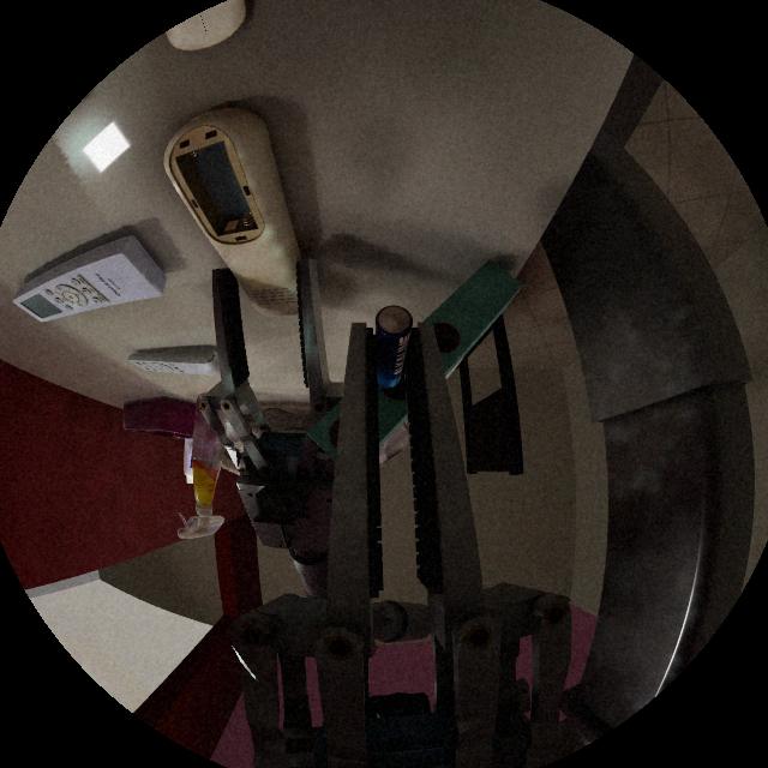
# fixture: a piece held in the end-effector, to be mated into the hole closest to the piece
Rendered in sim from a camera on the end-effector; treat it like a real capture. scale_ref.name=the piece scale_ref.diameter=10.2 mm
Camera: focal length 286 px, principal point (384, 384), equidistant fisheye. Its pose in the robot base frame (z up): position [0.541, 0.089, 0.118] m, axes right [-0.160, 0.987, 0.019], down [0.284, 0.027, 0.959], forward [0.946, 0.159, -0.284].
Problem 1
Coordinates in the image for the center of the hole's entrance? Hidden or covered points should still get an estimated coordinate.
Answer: (399, 382)
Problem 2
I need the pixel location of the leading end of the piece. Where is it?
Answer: (388, 376)
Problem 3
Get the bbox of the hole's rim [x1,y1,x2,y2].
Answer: [382, 366, 416, 399]
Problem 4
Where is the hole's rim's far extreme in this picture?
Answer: (402, 366)
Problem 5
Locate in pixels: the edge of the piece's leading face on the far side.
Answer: (390, 364)
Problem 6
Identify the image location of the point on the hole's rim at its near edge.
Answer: (396, 399)
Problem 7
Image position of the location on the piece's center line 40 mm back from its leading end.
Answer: (393, 325)
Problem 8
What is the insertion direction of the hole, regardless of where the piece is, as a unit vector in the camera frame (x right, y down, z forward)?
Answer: [-0.03, 0.28, 0.96]
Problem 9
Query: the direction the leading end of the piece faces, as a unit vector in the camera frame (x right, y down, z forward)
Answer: [-0.03, 0.33, 0.94]
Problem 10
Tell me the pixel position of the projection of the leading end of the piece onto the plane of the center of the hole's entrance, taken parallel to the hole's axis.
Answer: (386, 386)
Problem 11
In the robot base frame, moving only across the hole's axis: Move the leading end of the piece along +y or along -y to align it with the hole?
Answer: +y
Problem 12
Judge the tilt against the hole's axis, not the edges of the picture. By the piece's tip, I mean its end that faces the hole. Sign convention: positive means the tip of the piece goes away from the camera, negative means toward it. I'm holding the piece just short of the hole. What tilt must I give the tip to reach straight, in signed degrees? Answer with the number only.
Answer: 3
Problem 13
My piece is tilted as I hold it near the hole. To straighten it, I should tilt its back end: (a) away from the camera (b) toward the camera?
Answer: b
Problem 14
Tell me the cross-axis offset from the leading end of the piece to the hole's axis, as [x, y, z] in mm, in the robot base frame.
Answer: [-0.8, 5.8, -2.0]
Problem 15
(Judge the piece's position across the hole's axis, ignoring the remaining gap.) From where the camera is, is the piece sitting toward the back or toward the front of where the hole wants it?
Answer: front
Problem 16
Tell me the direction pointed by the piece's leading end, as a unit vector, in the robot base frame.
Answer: [0.99, 0.13, 0.05]
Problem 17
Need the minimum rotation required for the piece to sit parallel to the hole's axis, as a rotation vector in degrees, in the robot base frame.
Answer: [0, 3, 0]
